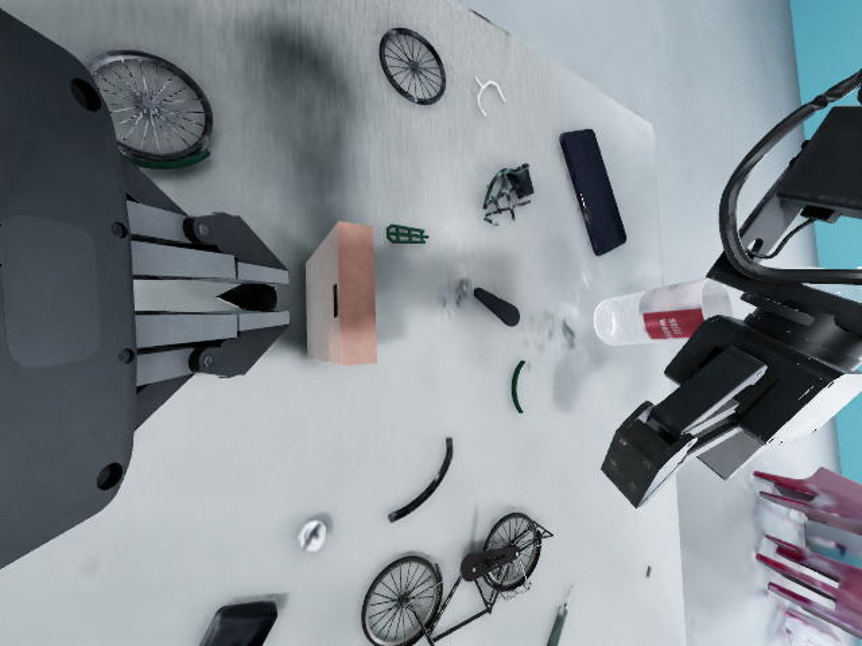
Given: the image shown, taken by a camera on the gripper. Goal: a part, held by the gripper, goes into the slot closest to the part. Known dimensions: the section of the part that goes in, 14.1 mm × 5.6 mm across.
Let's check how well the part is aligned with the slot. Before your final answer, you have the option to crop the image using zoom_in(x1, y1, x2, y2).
zoom_in(200, 180, 400, 380)
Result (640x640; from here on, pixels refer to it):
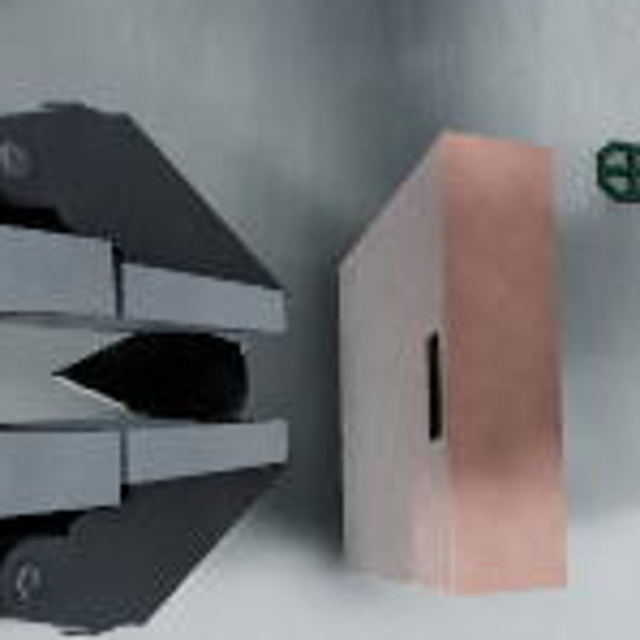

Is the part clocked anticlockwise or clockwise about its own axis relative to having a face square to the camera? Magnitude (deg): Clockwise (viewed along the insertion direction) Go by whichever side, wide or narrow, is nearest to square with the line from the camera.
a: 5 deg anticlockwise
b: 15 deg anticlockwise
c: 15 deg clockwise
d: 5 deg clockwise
b

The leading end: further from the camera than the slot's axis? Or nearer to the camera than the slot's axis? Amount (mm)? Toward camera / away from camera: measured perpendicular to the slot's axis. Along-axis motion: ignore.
Hard to tell from this view: somewhere between 1.0 mm further and 13.0 mm further. A closer look or another angle would help.

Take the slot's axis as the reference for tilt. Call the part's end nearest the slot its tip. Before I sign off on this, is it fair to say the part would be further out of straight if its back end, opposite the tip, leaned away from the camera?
Yes

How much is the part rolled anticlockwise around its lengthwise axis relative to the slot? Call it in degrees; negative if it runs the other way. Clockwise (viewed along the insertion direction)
8

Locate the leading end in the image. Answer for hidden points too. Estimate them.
x=250, y=380

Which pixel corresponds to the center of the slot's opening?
x=434, y=386

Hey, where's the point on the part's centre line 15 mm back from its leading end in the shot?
x=137, y=376

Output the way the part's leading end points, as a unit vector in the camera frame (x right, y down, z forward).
[0.96, 0.01, 0.27]

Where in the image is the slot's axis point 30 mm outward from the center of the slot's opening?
x=225, y=381

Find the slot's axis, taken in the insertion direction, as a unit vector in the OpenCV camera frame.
[0.86, -0.01, 0.50]

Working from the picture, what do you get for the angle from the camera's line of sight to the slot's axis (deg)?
76

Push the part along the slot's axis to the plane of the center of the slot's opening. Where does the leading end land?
x=429, y=384

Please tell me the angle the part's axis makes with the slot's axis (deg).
14

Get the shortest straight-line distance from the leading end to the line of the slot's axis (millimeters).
2.9
